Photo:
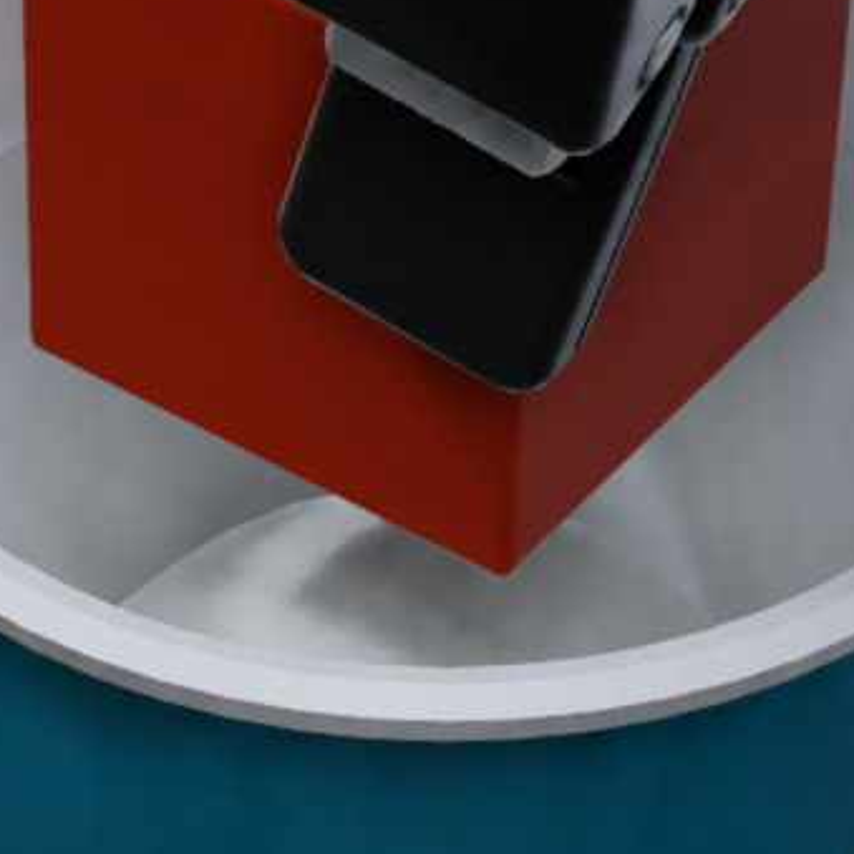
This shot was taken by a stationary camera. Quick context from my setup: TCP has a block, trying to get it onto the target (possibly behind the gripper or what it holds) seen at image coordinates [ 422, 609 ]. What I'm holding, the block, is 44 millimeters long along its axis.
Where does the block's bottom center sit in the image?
(429, 309)

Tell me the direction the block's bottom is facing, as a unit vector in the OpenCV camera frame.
[0.02, 0.74, 0.67]

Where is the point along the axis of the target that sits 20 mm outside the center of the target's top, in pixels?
(429, 422)

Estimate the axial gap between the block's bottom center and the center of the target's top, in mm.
24.1

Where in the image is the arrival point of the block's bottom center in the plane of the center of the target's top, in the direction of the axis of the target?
(421, 535)

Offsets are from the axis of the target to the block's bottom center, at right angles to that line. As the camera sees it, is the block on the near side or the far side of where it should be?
the far side

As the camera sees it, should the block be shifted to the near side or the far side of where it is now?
the near side

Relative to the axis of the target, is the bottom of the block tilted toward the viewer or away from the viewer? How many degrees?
1° toward
